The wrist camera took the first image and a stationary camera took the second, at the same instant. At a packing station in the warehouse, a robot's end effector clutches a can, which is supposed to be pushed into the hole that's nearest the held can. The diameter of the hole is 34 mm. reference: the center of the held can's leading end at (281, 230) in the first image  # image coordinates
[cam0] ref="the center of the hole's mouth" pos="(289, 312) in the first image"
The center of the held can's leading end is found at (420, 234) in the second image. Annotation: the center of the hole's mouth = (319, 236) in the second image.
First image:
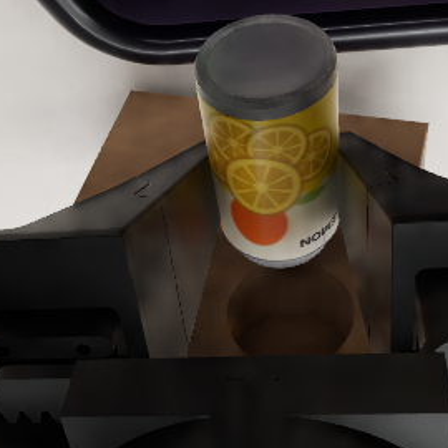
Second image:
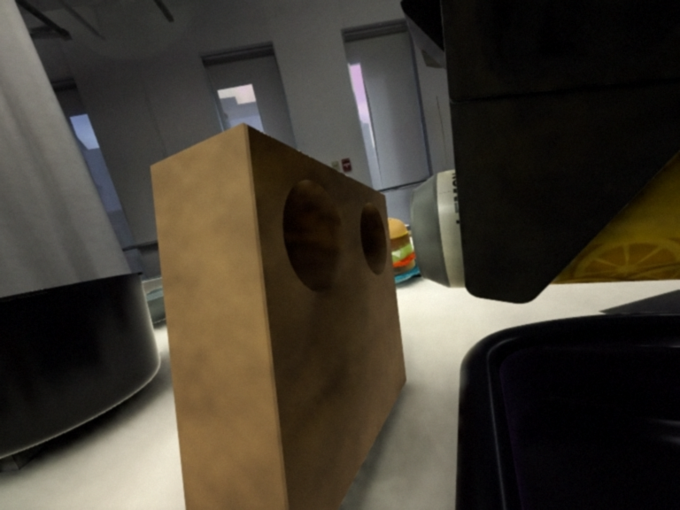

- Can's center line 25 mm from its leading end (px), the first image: (274, 157)
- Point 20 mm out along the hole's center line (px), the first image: (286, 266)
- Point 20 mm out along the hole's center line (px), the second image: (381, 226)
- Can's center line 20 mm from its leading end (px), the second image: (510, 222)
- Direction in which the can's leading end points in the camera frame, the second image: [-0.89, 0.10, 0.45]
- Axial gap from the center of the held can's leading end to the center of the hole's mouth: 29.6 mm
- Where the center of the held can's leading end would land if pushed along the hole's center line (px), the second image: (323, 247)
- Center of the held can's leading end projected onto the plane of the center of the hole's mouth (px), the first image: (286, 300)

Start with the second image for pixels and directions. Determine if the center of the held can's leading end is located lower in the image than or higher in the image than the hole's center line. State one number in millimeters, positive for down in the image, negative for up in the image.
3.6

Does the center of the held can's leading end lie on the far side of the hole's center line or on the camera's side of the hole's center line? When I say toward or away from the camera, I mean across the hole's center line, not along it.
Far side

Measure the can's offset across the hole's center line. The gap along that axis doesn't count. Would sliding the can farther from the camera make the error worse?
Yes

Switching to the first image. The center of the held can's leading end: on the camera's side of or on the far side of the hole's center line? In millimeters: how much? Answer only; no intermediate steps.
3.8 mm to the far side

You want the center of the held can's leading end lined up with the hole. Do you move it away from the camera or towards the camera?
Towards
